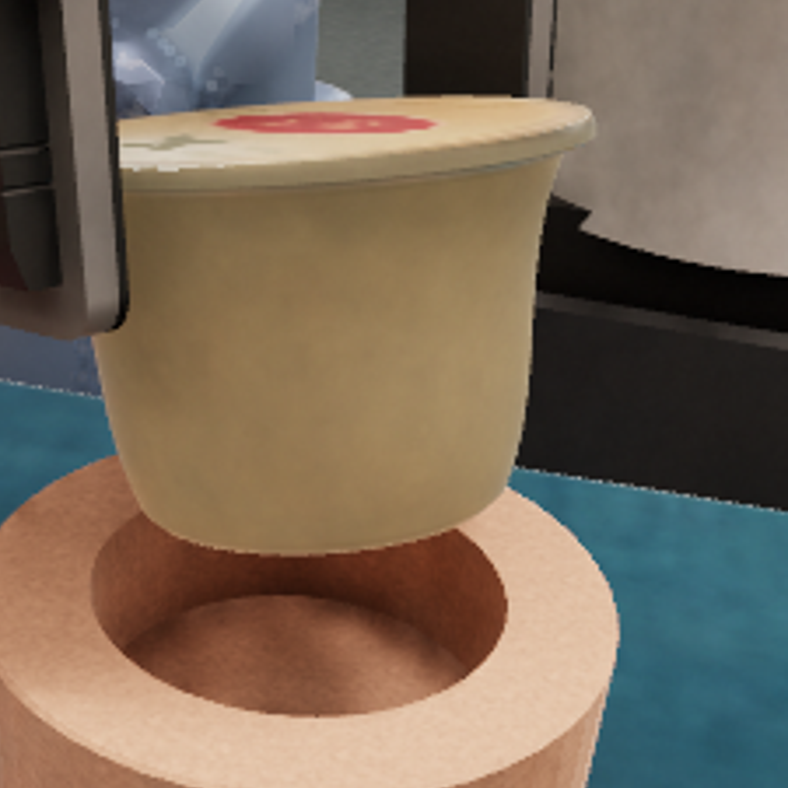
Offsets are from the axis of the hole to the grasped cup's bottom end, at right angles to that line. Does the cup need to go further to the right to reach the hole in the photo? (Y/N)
N
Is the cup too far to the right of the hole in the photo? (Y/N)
Y
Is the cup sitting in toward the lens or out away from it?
out
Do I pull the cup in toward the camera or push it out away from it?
Pull it in toward the camera, 4.0 mm.
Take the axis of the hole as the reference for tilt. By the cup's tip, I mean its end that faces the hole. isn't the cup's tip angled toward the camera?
yes
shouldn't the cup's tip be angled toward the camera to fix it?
no
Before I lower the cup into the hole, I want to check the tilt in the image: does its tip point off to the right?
Yes
